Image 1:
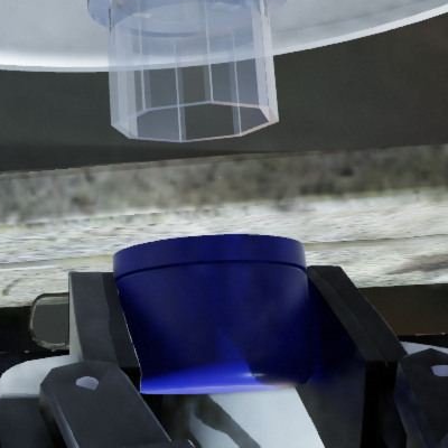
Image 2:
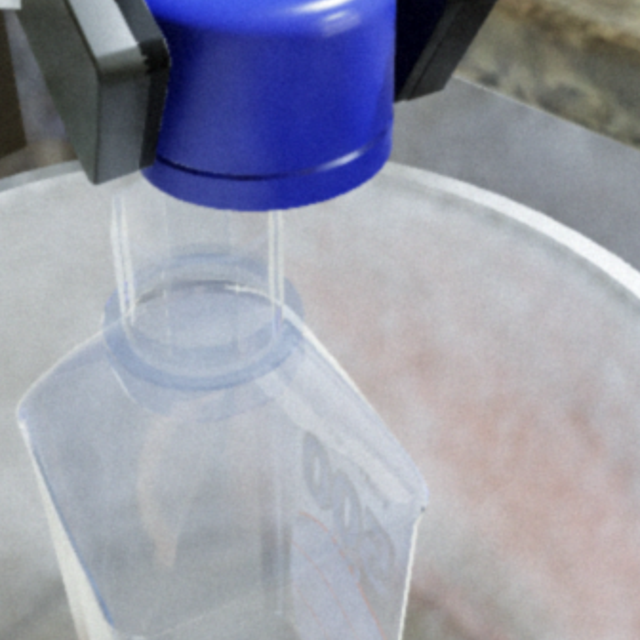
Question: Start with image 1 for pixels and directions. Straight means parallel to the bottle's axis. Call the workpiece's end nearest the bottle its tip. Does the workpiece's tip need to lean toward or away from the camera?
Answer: It needs to lean toward the camera.

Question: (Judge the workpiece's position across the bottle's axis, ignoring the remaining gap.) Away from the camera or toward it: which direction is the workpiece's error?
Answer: Away from the camera.

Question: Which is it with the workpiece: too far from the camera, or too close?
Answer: Too far from the camera, 15.3 mm.
